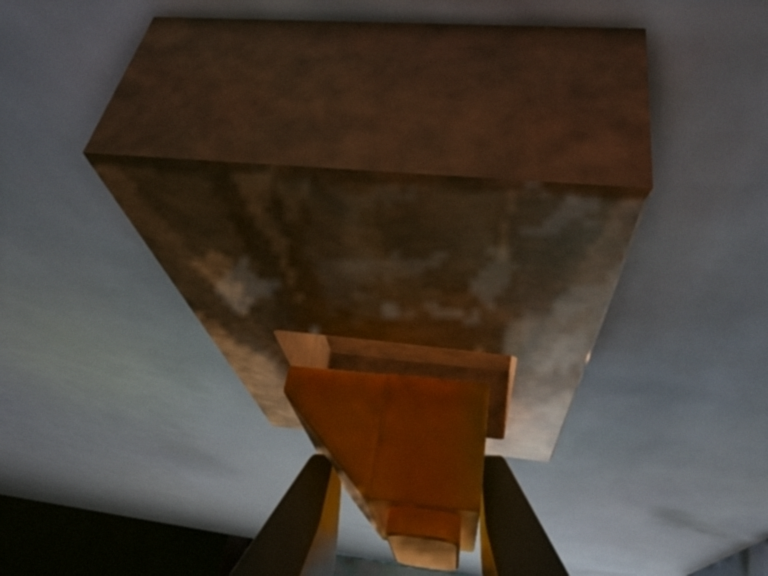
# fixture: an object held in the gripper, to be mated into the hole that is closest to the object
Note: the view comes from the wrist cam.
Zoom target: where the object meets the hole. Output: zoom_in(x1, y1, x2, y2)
zoom_in(160, 146, 590, 576)
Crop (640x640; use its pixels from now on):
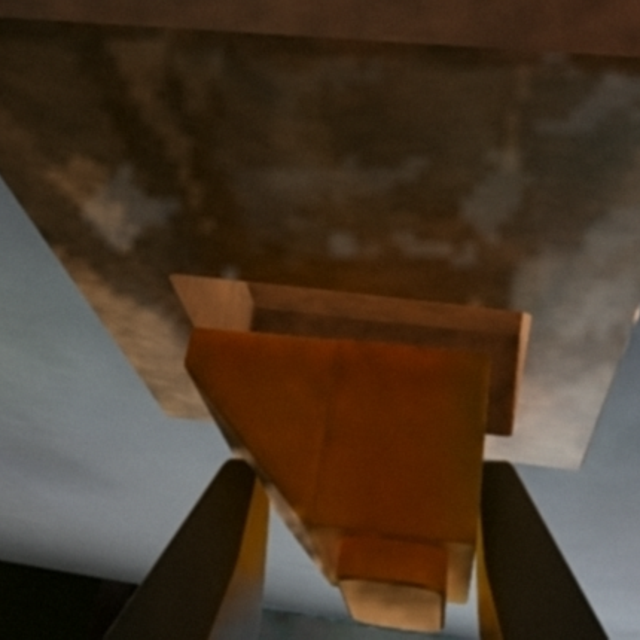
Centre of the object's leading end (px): (348, 392)
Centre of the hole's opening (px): (358, 364)
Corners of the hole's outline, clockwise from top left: (166, 273), (532, 312), (511, 438), (233, 402)
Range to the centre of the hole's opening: 11.3 cm
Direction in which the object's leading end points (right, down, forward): [0.14, -0.85, 0.50]

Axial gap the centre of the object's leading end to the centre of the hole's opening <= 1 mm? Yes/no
Yes
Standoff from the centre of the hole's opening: 0.8 mm
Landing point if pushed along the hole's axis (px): (350, 386)

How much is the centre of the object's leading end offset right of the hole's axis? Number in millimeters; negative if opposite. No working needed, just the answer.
-0.5

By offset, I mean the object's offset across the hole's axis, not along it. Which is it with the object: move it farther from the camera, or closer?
Move it closer to the camera, 7.1 mm.

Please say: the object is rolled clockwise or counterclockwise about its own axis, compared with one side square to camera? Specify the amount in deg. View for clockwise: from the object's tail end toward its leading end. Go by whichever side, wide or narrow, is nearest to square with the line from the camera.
7° counterclockwise
